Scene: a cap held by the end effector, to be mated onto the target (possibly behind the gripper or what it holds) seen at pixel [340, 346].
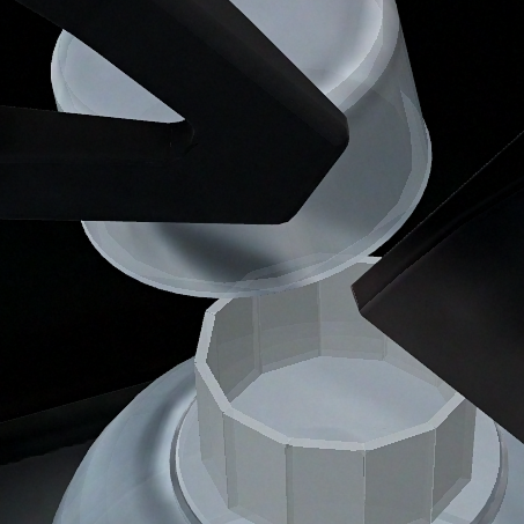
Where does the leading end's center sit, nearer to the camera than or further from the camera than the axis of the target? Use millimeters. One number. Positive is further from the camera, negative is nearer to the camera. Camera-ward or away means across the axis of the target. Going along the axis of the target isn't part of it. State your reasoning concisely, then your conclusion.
Leading end at [255, 168], target at [340, 346]
Gap along the axis ≈ 23.7 mm
Pushed straight on, it lands at [260, 314]
Its miss has a component of 32.6 px further from the camera
Scale that way ≈ 5.42 px/mm
Offset = 32.6 / 5.42 = 6.0 mm
So: +6.0
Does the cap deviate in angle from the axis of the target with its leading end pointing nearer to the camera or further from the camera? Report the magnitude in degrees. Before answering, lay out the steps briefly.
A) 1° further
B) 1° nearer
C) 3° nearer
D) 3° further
Leading end at [255, 168]
10 mm back along its center line: [239, 103]
If it were straight, that would be at [252, 100]
The difference has a component of 2.4 px nearer to the camera
At about 5.27 px/mm, that's 2.4 / 5.27 = 0.5 mm
Its tail end leans asin(0.5 / 10) = 3° that way, so its leading end points further from the camera
So: D
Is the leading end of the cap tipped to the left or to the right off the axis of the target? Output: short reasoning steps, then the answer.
Leading end at [255, 168]
10 mm back along its center line: [239, 103]
If it were straight, that would be at [252, 100]
The difference has a component of 13.6 px to the left
At about 8.76 px/mm, that's 13.6 / 8.76 = 1.6 mm
Its tail end leans asin(1.6 / 10) = 9° that way, so its leading end points to the right
So: Right
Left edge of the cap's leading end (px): [76, 190]
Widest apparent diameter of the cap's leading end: 358 px
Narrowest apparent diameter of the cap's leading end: 236 px
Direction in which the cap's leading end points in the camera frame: [0.09, 0.65, 0.76]
